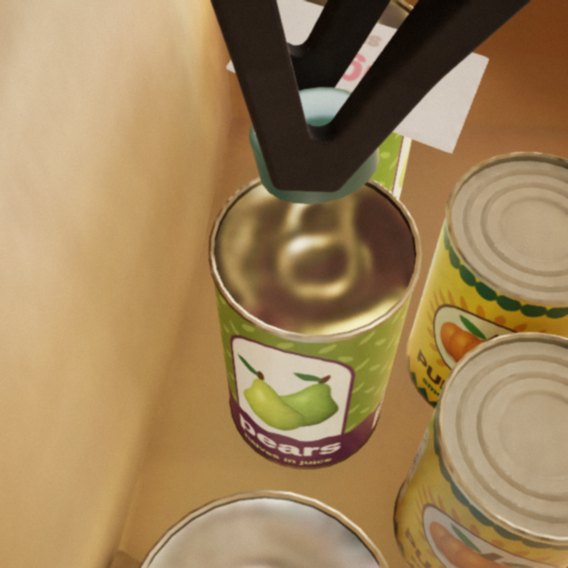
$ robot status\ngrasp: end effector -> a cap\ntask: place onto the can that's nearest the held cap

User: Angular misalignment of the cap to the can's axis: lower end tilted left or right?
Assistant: Right
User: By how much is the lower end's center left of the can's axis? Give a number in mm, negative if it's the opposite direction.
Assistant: 0.3
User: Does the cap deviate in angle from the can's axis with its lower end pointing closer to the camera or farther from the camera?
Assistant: Closer
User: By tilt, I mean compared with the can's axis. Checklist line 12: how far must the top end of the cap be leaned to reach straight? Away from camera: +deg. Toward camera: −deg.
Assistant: -10°
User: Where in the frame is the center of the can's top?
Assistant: (314, 249)
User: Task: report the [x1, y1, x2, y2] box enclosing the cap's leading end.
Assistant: [259, 125, 379, 204]
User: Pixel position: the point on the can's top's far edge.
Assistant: (319, 172)
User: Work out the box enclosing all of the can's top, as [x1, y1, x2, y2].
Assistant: [215, 172, 414, 337]
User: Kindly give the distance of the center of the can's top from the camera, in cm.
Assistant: 20.9 cm
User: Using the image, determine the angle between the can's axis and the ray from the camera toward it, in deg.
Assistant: 35
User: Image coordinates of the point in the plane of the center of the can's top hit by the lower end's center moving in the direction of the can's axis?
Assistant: (313, 250)
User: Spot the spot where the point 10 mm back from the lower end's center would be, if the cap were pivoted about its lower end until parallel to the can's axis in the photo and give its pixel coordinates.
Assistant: (320, 132)
